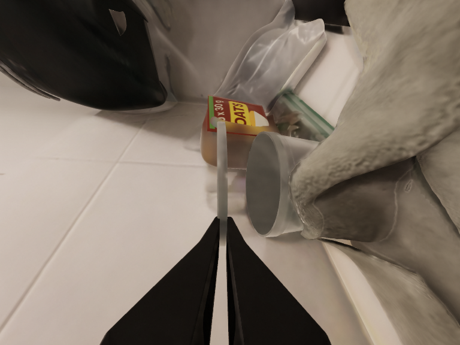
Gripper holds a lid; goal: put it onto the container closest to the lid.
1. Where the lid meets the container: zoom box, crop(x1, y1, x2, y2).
crop(160, 100, 370, 310)
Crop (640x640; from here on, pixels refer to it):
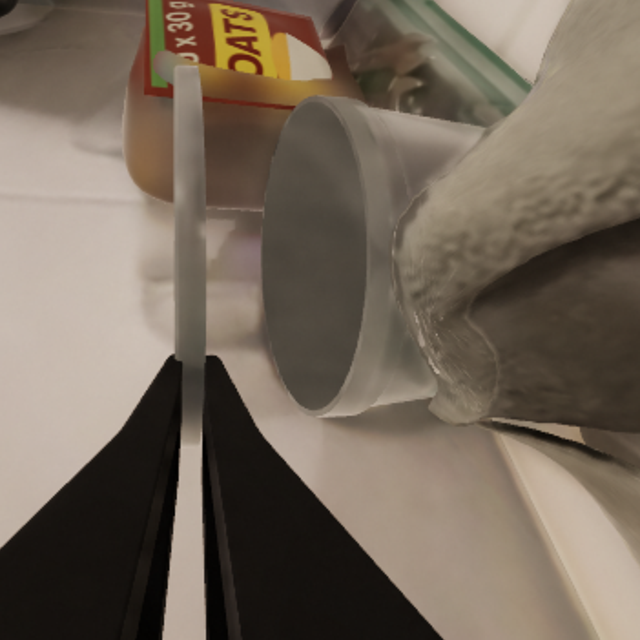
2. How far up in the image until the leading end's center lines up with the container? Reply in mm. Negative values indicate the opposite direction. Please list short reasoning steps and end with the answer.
Leading end at (194, 251), container at (297, 252)
Gap along the axis ≈ 39.8 mm
Pushed straight on, it lands at (307, 252)
Its miss has a component of 0.6 px down in the image
Scale that way ≈ 2.78 px/mm
Offset = 0.6 / 2.78 = 0.2 mm
=> 0.2
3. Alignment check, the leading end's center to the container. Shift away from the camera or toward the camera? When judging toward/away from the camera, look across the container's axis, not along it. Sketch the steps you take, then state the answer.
Leading end at (194, 251), container at (297, 252)
Gap along the axis ≈ 39.8 mm
Pushed straight on, it lands at (307, 252)
Its miss has a component of 9.8 px toward the camera
Scale that way ≈ 0.93 px/mm
Offset = 9.8 / 0.93 = 10.5 mm
=> Away
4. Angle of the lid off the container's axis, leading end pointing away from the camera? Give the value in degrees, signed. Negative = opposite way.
-3
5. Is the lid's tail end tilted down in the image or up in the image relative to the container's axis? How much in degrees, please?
Down, 1°
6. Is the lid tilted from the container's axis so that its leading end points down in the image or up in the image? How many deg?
Up, 1°
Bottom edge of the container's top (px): (296, 408)
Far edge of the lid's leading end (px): (188, 250)
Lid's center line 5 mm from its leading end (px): (179, 251)
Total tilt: 4°
